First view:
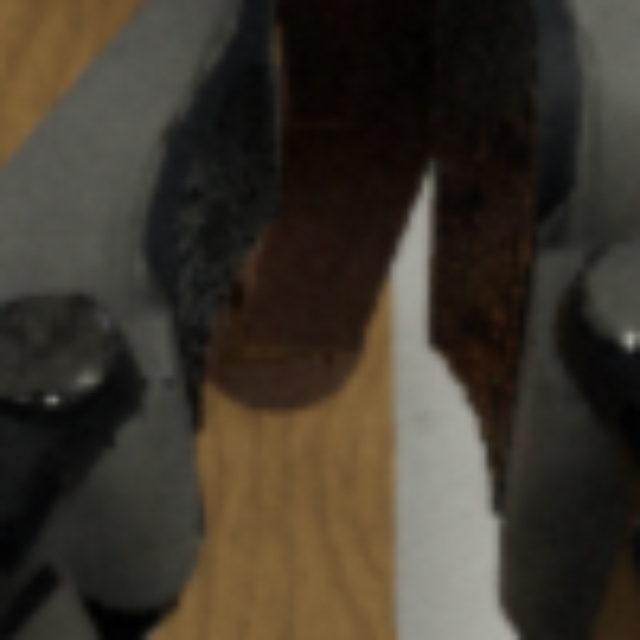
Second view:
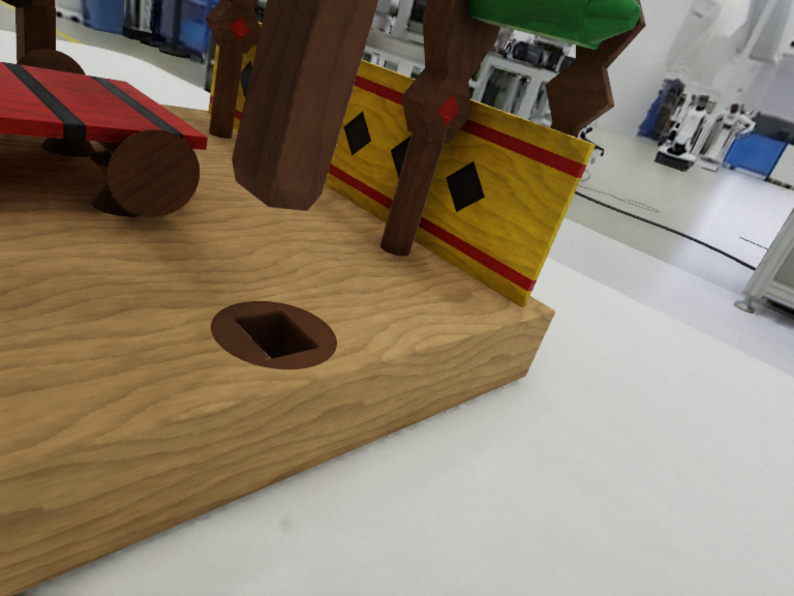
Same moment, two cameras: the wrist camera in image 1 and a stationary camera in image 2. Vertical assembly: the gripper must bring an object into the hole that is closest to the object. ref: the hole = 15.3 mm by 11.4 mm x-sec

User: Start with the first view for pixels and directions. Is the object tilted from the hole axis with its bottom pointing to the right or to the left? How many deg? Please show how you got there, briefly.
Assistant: Bottom at [299, 319]
50 mm back along its center line: [344, 150]
If it were straight, that would be at [344, 188]
The difference has a component of 0.5 px to the right
At about 9.8 px/mm, that's 0.5 / 9.8 = 0.1 mm
Its upper end leans asin(0.1 / 50) = 0° that way
Final answer: 0°
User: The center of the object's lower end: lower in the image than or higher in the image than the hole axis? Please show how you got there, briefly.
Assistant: Bottom at [299, 319], hole at [277, 324]
Gap along the axis ≈ 32.3 mm
Pushed straight in, it lands at [280, 375]
Its miss has a component of 50.9 px toward the bottom of the picture
Scale that way ≈ 6.33 px/mm
Offset = 50.9 / 6.33 = 8.0 mm
Final answer: Lower
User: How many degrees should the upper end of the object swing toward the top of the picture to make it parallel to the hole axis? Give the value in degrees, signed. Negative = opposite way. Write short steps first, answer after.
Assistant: Bottom at [299, 319]
50 mm back along its center line: [344, 150]
If it were straight, that would be at [344, 188]
The difference has a component of 38.3 px toward the top of the picture
At about 9.2 px/mm, that's 38.3 / 9.2 = 4.2 mm
Its upper end leans asin(4.2 / 50) = 5° that way, so its bottom points toward the bottom of the picture
Final answer: -5
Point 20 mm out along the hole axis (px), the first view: [288, 287]
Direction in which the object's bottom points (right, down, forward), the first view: [-0.09, 0.52, 0.85]
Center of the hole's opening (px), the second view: [276, 332]
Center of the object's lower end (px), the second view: [271, 196]
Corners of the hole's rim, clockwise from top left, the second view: [235, 318], [280, 311], [317, 346], [271, 356]
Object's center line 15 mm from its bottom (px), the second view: [291, 117]
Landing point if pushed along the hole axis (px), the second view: [245, 340]
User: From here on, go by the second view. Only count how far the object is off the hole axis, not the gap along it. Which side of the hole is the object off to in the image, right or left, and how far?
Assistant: Left, 6.1 mm
